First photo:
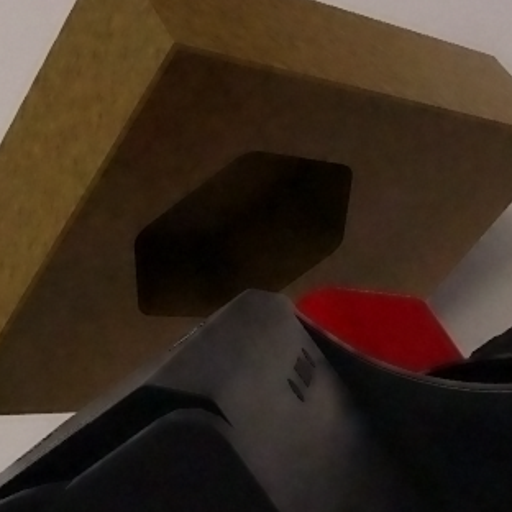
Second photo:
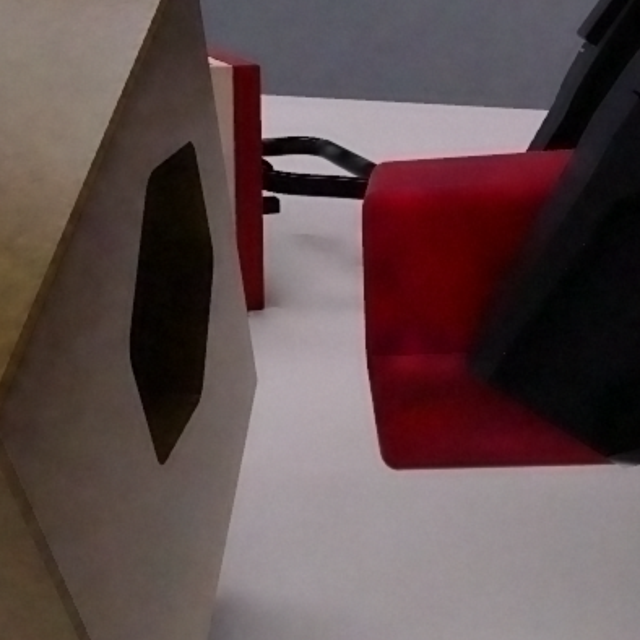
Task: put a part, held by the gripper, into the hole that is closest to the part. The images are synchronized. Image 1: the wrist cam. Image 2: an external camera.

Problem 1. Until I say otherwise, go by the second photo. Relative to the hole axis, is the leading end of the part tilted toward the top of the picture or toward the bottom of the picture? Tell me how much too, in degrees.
5° down
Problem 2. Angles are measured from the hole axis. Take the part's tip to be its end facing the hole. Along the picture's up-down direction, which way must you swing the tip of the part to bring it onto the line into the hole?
Upward
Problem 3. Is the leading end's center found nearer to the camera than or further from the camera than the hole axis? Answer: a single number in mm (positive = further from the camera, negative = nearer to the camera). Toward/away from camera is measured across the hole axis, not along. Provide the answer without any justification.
0
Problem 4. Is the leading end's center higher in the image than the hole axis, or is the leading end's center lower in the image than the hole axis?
Lower
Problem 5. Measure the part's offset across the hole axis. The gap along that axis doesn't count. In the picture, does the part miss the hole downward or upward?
It misses downward in the picture.
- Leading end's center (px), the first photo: [314, 368]
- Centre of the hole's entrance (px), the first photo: [245, 241]
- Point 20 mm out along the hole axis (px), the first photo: [294, 326]
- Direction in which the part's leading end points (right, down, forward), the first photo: [-0.39, -0.64, 0.66]
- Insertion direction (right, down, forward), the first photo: [-0.42, -0.69, 0.59]
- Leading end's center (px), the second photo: [375, 312]
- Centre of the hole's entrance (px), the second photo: [177, 298]
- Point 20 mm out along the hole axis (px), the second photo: [317, 304]
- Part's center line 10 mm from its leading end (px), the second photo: [448, 308]
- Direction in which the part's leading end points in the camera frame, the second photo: [-0.99, 0.05, 0.13]
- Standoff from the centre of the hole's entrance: 28 mm
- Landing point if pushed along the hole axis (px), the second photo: [177, 304]
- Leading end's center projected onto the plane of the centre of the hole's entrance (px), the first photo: [244, 245]
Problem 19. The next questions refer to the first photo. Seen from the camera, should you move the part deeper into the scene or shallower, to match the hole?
Shallower
